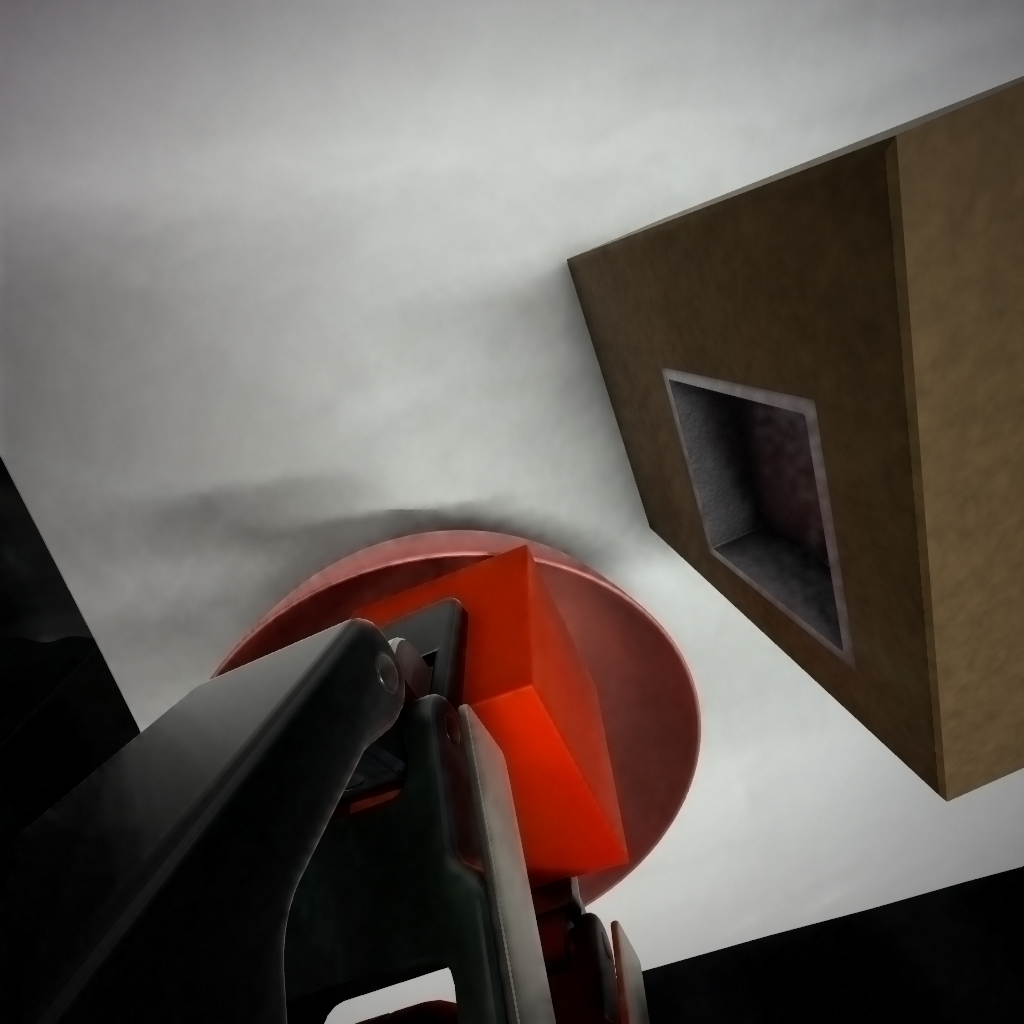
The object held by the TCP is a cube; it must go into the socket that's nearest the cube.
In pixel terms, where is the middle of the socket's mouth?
[746, 500]
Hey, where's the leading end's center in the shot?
[572, 685]
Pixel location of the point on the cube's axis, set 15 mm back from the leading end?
[515, 704]
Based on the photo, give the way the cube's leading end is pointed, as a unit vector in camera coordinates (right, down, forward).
[0.91, -0.37, -0.17]
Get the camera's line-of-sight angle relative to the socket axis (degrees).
67°
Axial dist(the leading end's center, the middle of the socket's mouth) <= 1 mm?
no
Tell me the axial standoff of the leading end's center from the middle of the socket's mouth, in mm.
56.0 mm
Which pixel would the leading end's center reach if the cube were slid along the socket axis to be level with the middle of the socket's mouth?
[784, 593]
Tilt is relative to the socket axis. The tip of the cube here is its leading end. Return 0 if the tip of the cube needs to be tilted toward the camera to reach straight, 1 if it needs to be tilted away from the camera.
1
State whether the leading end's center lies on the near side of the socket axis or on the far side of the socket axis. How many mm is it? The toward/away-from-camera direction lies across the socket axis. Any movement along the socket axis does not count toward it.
far side, 6.8 mm
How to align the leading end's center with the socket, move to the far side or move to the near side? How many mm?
near side, 6.8 mm
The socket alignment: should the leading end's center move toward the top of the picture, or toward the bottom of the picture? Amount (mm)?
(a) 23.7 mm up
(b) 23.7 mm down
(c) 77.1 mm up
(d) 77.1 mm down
a
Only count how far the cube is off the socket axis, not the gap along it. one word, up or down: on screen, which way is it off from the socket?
down
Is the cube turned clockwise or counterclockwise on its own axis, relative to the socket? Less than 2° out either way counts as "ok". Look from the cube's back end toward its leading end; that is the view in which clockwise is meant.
ok
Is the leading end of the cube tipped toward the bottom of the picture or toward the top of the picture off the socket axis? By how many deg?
down, 4°
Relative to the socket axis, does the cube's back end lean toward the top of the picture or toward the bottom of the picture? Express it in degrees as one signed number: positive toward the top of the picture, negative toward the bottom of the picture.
4
